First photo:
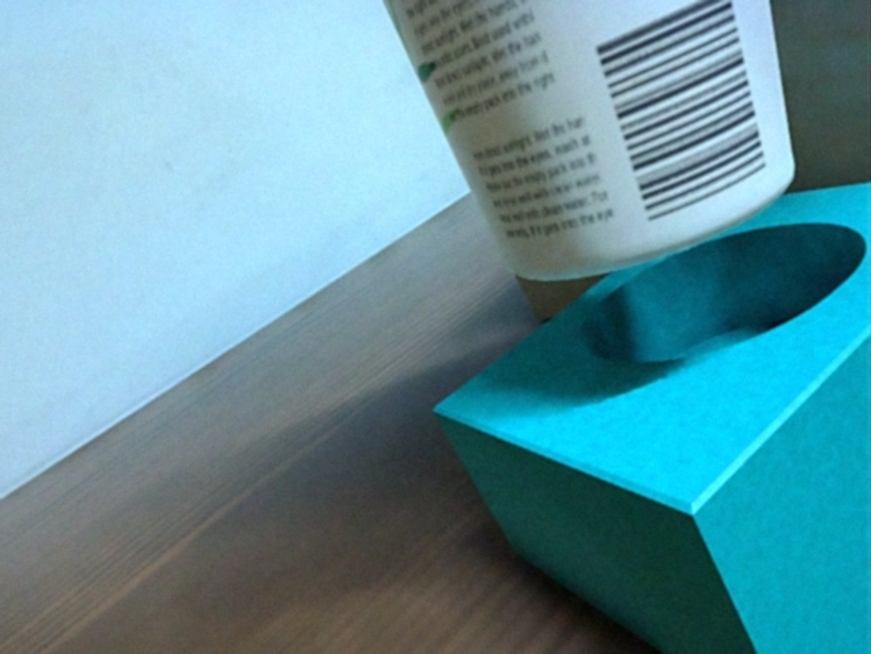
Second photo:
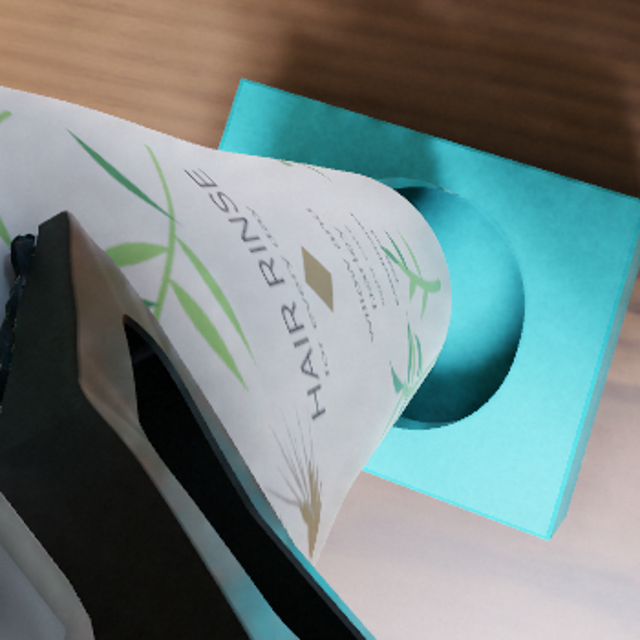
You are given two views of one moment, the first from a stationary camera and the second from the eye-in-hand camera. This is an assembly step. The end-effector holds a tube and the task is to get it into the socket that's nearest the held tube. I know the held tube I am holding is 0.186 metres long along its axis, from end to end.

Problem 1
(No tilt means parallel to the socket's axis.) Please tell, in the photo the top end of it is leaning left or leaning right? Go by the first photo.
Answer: right

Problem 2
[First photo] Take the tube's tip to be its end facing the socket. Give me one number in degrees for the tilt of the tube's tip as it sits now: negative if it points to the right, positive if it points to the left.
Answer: +5°

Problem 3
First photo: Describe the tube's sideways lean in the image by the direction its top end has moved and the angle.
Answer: Right, 5°

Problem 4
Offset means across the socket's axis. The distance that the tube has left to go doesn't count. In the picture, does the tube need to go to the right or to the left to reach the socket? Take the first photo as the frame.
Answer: It needs to go to the right.

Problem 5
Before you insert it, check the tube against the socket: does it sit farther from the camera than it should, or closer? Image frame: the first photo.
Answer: Closer
